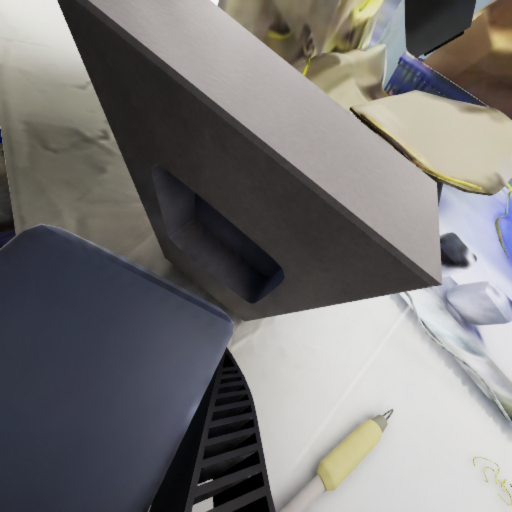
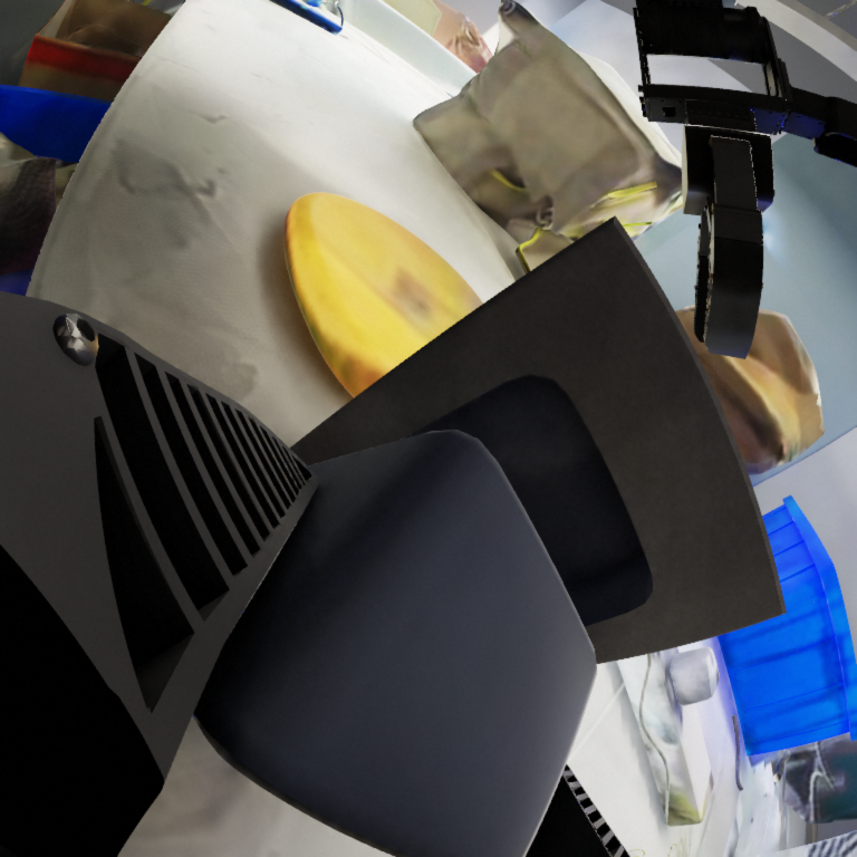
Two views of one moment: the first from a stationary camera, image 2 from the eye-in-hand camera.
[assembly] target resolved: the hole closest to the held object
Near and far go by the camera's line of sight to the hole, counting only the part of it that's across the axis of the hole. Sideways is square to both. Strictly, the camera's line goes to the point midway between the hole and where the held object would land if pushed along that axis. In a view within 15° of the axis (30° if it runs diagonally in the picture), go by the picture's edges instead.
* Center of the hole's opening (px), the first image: [213, 253]
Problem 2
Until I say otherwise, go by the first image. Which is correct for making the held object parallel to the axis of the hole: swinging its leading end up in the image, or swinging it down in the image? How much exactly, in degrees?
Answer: Down, 12 degrees
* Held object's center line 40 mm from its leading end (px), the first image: [93, 387]
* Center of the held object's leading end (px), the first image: [168, 282]
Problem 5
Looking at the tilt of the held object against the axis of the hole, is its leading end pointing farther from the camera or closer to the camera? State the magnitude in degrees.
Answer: Closer, 8 degrees
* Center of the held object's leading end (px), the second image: [444, 575]
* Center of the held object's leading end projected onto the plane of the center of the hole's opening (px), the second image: [486, 521]
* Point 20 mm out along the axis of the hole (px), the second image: [471, 588]
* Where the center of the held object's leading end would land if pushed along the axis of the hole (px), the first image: [204, 248]
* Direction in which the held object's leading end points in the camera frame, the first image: [0.45, -0.83, 0.34]
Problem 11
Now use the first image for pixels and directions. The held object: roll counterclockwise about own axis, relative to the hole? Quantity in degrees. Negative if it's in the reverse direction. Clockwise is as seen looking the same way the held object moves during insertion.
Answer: -7
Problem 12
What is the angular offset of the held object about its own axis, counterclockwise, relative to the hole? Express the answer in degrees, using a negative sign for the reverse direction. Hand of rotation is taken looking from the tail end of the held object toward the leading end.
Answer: -7
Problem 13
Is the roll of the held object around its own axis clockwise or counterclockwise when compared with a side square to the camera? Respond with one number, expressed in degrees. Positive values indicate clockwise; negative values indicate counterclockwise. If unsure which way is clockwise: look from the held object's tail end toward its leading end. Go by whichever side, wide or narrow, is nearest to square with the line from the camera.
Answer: -8
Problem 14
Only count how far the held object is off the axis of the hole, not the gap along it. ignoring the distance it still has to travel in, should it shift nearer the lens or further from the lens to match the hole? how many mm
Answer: nearer the lens, 4 mm
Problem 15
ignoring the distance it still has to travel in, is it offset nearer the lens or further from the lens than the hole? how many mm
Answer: further from the lens, 4 mm
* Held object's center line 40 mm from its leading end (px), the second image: [320, 743]
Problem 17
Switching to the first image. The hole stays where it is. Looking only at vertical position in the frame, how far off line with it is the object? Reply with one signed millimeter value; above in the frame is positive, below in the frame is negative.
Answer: +4 mm
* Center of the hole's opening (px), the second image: [506, 536]
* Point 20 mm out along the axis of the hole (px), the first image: [181, 285]
